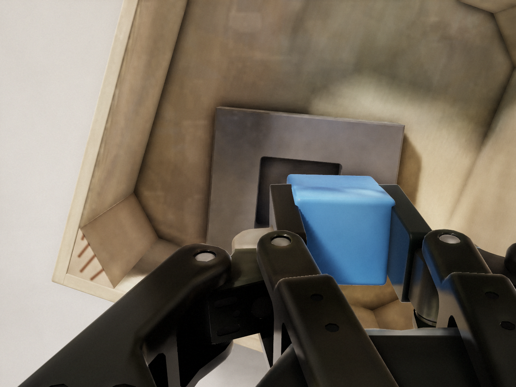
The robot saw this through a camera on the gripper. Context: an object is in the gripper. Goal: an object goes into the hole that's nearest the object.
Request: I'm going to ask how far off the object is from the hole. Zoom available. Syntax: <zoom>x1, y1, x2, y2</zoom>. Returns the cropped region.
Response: <zoom>200, 10, 470, 280</zoom>
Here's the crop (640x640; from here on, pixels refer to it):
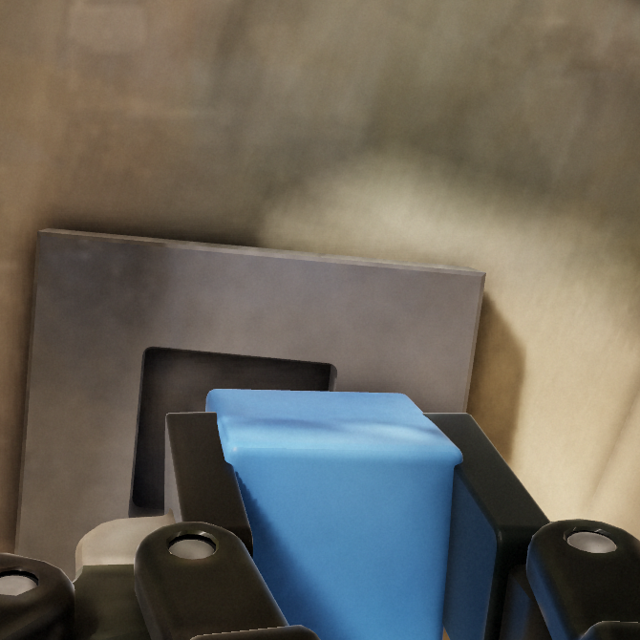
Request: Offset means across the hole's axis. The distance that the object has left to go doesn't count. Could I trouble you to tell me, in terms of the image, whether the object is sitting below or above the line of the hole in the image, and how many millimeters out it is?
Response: Below, 2.7 mm
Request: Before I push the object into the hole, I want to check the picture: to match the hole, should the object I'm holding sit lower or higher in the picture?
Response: higher
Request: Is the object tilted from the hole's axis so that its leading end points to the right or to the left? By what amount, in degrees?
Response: 5.4° left
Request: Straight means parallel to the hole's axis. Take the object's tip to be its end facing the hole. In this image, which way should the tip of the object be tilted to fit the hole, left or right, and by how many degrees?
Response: Right, 5.4 degrees
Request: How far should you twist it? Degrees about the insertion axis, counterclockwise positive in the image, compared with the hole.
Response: -3.0
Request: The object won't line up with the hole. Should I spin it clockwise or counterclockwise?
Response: Spin it 3.0° clockwise.
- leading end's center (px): (300, 480)
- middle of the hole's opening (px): (231, 444)
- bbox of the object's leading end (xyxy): [196, 386, 408, 569]
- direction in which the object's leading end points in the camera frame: [-0.04, -0.28, 0.96]
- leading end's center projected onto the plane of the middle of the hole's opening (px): (295, 462)
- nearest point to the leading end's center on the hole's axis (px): (232, 461)
